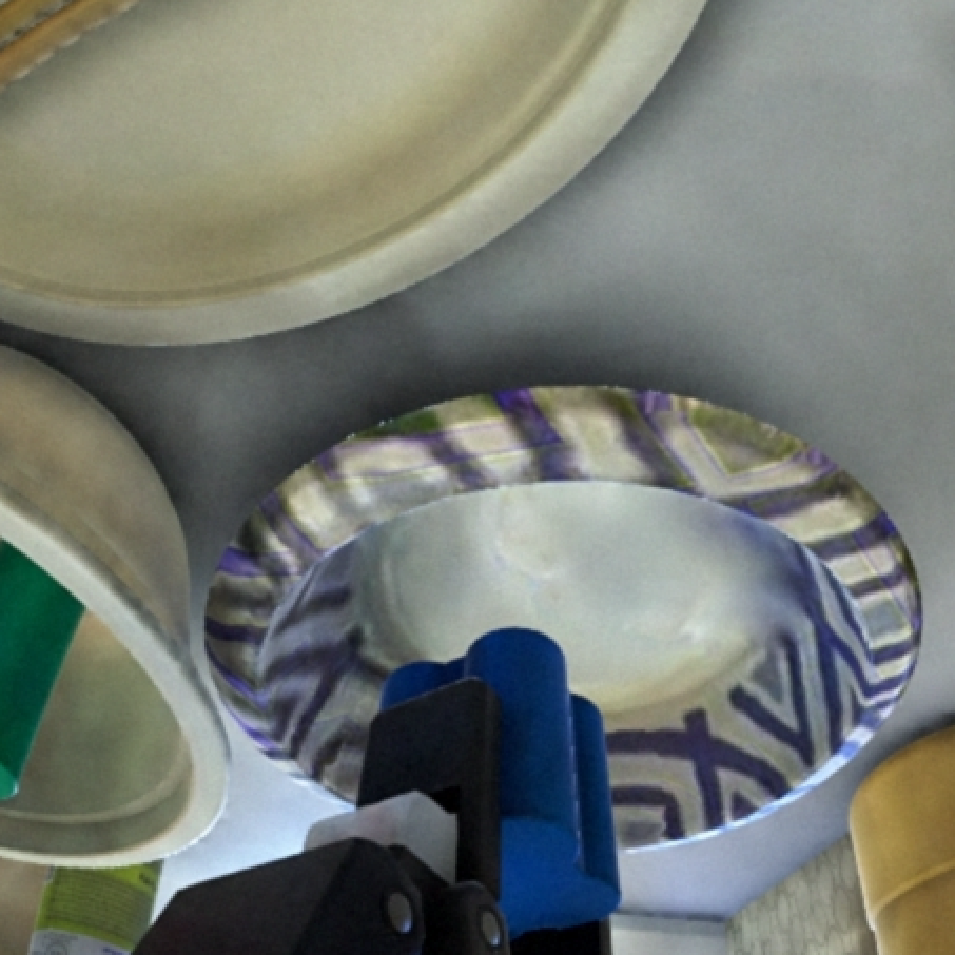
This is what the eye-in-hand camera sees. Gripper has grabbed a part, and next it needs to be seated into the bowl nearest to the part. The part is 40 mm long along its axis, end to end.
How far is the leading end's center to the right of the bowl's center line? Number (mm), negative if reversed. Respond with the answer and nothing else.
-13.9
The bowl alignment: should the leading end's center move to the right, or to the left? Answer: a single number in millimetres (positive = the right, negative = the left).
13.9
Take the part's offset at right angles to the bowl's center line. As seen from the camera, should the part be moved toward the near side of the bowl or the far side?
far
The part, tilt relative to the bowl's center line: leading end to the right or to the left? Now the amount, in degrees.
Left, 1 degree
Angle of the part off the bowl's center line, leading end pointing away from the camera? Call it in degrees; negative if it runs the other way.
8
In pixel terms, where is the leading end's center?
x=494, y=709
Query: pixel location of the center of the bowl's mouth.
x=564, y=722
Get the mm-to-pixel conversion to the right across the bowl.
4.8
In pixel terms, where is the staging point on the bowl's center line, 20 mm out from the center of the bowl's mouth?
x=565, y=808
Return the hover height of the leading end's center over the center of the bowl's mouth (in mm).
5.3 mm
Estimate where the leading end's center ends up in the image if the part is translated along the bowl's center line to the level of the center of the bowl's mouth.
x=495, y=686
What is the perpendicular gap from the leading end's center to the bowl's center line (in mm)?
18.4 mm
